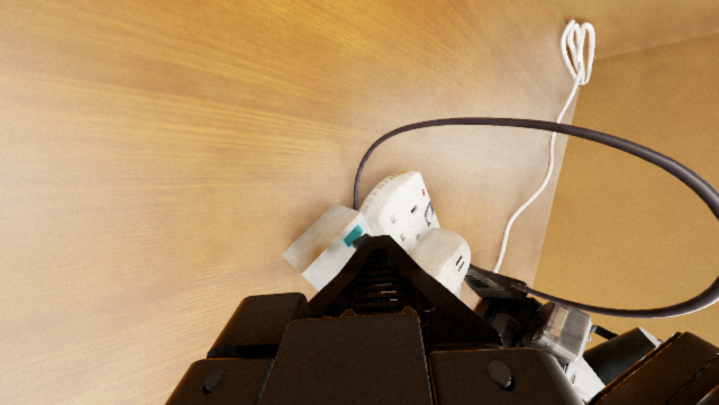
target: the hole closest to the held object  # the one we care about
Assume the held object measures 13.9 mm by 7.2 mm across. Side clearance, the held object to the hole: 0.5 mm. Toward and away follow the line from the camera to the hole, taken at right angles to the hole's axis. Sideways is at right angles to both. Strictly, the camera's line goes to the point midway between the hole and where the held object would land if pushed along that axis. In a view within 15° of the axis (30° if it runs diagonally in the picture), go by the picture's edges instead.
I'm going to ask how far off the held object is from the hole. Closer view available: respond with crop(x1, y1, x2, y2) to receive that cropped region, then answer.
crop(290, 180, 410, 300)
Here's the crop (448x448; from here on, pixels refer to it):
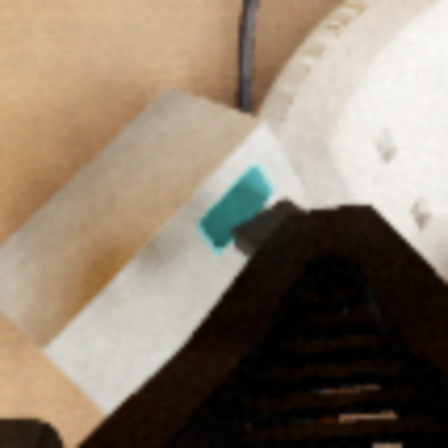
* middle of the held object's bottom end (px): (260, 223)
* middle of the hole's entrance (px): (237, 207)
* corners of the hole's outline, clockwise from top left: (254, 162), (274, 193), (219, 252), (197, 223)
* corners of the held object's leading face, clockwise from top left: (230, 229), (285, 196), (289, 216), (235, 250)
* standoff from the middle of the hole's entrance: 4.9 mm
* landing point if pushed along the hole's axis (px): (243, 214)

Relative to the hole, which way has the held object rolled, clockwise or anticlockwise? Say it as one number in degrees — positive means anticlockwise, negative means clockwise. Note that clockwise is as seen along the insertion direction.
-16

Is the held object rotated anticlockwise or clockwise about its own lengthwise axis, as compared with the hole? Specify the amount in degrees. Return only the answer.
clockwise, 16°

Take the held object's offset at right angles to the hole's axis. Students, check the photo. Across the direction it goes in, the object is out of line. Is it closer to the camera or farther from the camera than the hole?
Farther

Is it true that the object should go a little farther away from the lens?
No

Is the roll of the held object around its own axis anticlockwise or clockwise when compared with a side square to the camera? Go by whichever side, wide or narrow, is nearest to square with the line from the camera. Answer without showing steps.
clockwise
